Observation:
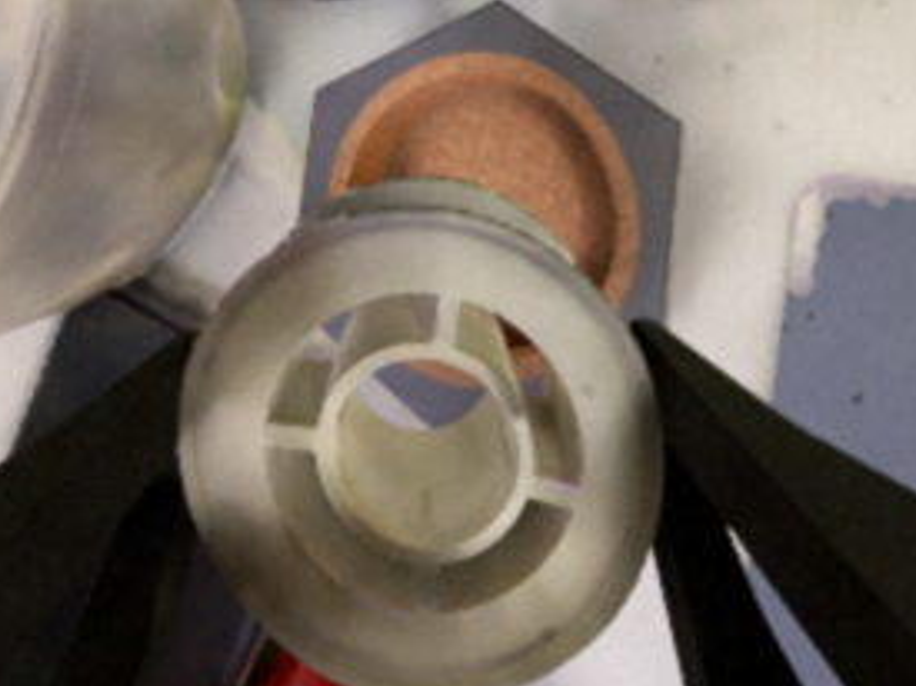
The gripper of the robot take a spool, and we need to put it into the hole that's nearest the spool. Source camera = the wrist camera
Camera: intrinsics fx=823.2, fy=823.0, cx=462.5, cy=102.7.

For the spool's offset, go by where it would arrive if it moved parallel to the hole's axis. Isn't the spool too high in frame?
No
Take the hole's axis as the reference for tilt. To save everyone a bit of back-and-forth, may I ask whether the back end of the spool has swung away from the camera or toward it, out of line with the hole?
Toward
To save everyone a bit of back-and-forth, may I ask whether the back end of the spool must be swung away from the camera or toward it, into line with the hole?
Away
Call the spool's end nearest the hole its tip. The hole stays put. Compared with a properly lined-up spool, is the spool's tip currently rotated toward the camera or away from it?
The tip is rotated 16° away from the camera.
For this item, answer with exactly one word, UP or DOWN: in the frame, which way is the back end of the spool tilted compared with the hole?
DOWN
